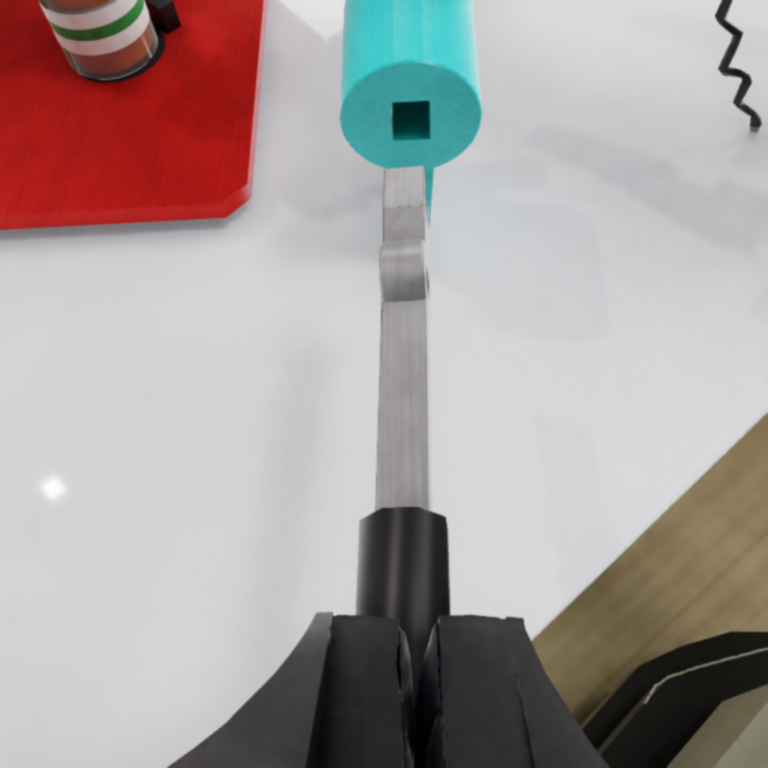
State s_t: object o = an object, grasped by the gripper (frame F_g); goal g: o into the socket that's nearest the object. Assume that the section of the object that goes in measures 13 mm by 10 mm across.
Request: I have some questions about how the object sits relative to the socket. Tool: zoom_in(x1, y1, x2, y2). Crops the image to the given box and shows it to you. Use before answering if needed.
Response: zoom_in(230, 0, 620, 390)
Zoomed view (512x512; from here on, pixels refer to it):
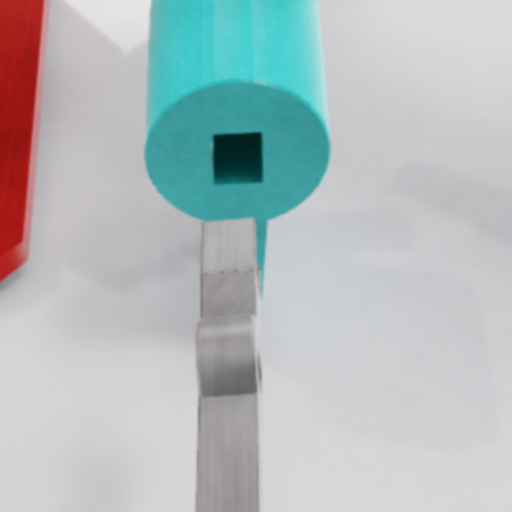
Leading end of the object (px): (232, 245)
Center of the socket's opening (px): (237, 159)
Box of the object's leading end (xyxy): [202, 216, 260, 272]
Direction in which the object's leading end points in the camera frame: [0.02, -0.82, 0.57]
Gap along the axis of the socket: 32.5 mm
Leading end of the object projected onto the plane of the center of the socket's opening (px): (229, 128)

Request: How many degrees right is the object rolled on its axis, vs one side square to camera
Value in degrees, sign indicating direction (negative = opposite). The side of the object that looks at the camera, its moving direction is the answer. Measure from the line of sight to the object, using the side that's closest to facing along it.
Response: -7

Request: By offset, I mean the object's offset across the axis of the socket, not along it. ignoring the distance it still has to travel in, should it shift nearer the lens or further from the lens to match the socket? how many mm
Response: further from the lens, 8.5 mm

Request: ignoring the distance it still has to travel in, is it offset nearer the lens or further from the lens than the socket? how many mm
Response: nearer the lens, 8.5 mm

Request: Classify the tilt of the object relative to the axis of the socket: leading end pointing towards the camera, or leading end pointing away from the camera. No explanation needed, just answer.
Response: Away

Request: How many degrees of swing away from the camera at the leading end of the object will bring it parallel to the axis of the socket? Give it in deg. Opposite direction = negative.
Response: -6
